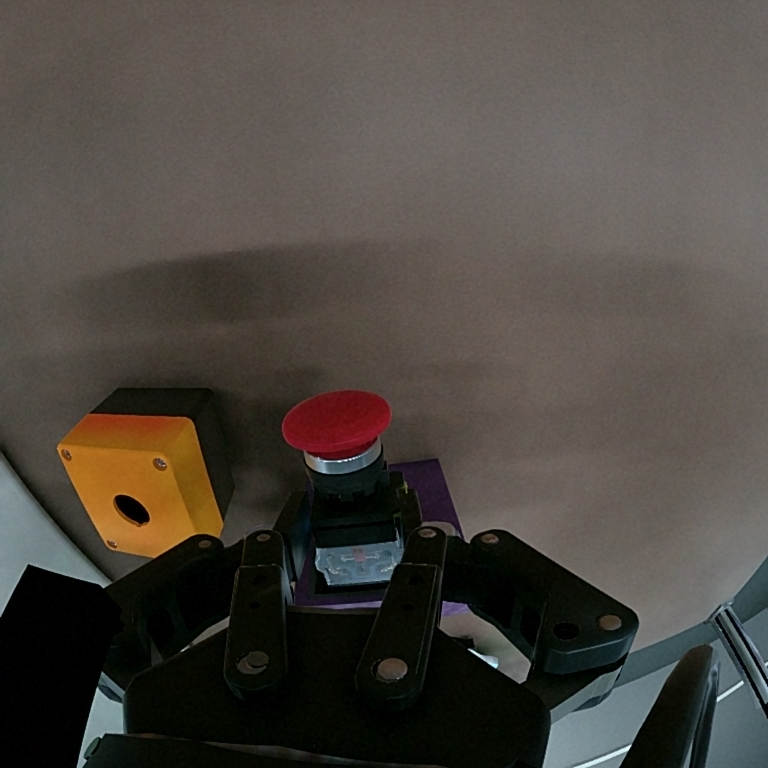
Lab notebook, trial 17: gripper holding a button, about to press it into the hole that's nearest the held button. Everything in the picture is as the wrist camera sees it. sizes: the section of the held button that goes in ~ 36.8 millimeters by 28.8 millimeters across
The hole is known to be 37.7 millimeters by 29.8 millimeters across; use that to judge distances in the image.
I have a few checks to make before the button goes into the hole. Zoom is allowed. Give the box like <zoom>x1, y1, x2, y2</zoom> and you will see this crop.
<zoom>190, 330, 500, 640</zoom>
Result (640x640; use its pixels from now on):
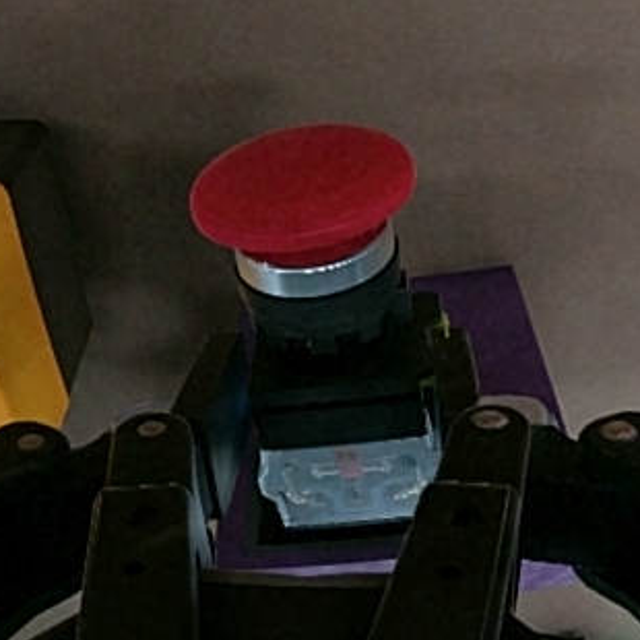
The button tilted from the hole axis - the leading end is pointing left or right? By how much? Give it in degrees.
right, 1°
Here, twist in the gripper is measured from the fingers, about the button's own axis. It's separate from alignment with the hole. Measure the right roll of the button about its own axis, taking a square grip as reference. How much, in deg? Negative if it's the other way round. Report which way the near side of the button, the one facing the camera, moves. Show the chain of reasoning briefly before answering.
Across its leading end, its midline runs from (290, 485) to (434, 471)
Square in the fingers, that would run from (290, 483) to (434, 473)
So it's rolled about 2° right
So: 2
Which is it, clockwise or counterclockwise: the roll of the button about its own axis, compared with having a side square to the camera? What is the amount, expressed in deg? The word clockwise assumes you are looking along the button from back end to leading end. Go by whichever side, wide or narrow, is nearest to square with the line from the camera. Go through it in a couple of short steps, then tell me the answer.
Across its leading end, its midline runs from (290, 485) to (434, 471)
Square to the camera, that would run from (290, 492) to (432, 464)
So it's rolled about 8° clockwise
So: clockwise, 8°
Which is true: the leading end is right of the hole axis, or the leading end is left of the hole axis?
right
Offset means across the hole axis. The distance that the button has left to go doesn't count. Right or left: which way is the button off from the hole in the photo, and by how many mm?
Right, 4.4 mm
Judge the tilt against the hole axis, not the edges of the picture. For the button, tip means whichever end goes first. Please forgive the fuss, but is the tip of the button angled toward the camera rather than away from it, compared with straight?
Yes
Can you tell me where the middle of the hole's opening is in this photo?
(342, 485)
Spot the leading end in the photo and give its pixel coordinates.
(361, 479)
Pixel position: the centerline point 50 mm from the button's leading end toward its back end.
(325, 300)
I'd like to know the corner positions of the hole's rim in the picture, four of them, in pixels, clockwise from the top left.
(262, 442), (420, 427), (434, 530), (257, 545)
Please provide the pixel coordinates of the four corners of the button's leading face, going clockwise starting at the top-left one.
(293, 441), (428, 427), (440, 520), (287, 534)
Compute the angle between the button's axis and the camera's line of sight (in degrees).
42°
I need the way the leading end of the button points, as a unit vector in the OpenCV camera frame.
[0.11, 0.92, 0.37]
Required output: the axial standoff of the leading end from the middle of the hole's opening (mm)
1.7 mm
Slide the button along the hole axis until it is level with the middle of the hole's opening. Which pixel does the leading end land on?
(362, 483)
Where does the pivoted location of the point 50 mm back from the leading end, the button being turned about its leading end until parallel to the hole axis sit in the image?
(330, 314)
